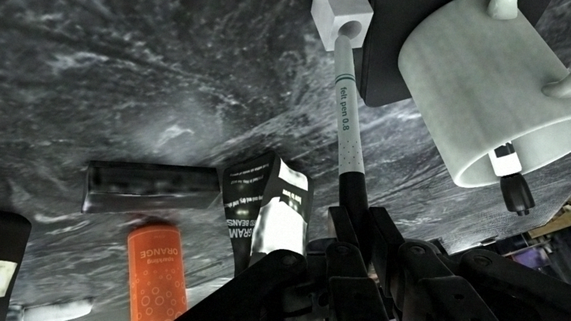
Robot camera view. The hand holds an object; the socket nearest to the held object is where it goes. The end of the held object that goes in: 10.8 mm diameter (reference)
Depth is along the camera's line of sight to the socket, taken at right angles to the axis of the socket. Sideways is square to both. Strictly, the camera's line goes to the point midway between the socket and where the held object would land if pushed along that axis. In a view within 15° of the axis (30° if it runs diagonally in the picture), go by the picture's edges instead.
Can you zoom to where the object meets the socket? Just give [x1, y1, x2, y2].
[290, 0, 390, 100]
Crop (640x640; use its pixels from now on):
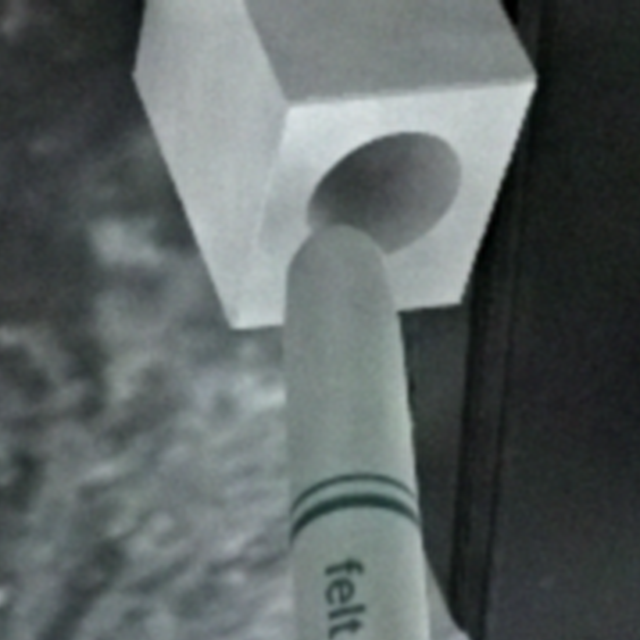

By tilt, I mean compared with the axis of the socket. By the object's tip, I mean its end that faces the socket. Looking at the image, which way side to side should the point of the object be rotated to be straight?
Left

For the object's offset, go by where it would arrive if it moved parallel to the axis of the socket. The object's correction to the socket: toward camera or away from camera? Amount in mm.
Away from camera, 3.4 mm.

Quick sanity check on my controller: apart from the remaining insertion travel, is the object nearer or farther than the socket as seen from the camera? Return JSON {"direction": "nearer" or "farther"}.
{"direction": "nearer"}
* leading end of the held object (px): (334, 244)
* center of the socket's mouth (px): (383, 198)
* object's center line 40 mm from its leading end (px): (361, 613)
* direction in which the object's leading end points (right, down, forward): [0.01, -0.91, 0.42]
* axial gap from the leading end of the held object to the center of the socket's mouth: 5.3 mm
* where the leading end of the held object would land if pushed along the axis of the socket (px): (317, 204)
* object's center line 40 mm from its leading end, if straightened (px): (481, 586)
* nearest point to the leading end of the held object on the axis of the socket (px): (401, 238)
